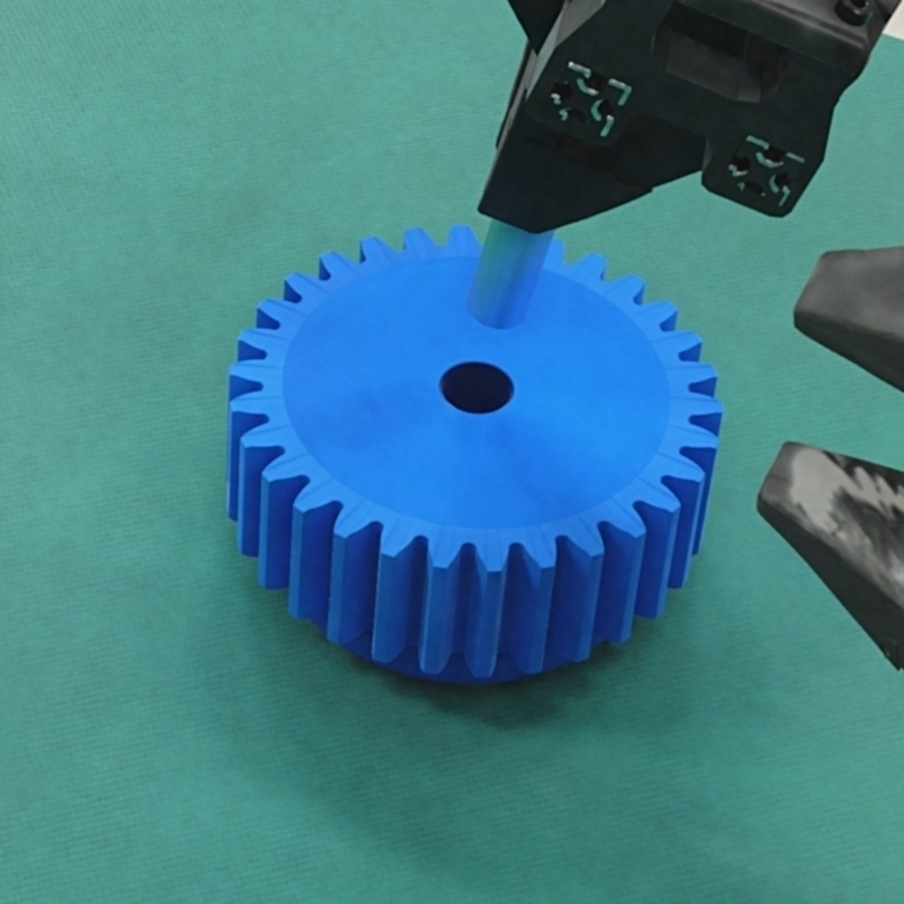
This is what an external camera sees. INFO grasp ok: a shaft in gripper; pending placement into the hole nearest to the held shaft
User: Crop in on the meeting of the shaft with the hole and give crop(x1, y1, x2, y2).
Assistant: crop(370, 190, 620, 440)
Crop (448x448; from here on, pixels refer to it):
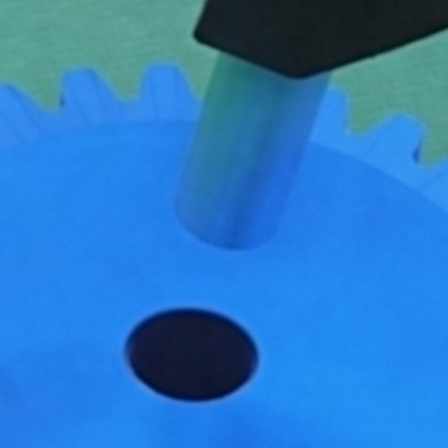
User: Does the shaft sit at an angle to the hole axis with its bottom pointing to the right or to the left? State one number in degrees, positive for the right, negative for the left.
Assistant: -9.1
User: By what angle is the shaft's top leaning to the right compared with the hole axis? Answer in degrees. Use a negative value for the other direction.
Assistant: 9.1
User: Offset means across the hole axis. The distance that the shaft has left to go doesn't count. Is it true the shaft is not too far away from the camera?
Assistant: No
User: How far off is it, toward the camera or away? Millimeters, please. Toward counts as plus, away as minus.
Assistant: -3 mm
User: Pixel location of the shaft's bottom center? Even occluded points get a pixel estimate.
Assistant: (225, 212)
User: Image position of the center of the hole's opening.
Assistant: (191, 353)
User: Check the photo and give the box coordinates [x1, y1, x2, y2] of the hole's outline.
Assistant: [128, 310, 254, 398]
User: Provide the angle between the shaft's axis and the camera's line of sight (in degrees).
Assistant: 47.2°
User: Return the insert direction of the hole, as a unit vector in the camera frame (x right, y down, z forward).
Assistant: [-0.07, 0.70, 0.71]
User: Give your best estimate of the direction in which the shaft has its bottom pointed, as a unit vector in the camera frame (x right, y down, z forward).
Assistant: [-0.22, 0.67, 0.71]
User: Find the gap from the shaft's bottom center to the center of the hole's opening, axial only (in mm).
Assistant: 19 mm
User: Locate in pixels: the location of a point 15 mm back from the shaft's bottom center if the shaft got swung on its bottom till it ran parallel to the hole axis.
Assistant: (236, 108)
